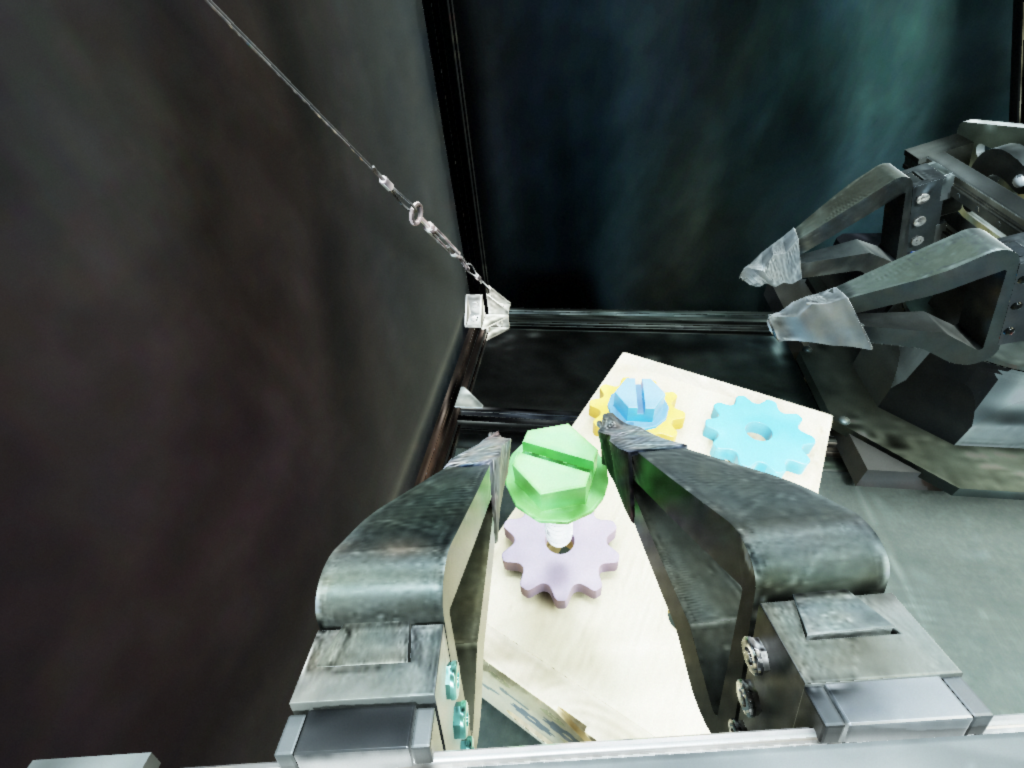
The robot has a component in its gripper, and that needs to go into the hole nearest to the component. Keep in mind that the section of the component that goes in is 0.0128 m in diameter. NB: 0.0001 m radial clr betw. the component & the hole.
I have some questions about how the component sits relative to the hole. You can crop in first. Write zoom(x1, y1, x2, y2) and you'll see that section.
zoom(490, 450, 690, 650)
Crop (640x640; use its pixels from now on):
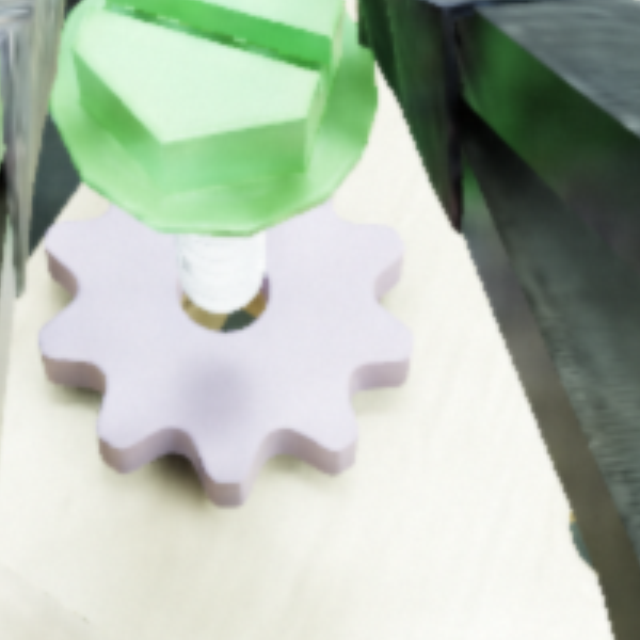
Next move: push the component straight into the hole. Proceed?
No. Swing the component's rear end 6 deg farther from the camera, pivoting on its leading end. Shift the component 8.9 mm farther from the camera. Then slide it straight in.
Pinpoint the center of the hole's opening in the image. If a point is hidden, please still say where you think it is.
[222, 287]
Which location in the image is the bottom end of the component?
[221, 272]
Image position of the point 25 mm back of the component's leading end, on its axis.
[216, 185]
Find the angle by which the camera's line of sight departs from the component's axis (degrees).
22
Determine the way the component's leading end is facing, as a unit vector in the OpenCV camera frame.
[0.10, 0.65, 0.75]
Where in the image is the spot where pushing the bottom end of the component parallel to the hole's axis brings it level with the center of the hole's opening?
[222, 347]
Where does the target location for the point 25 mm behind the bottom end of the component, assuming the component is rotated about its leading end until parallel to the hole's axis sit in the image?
[218, 165]
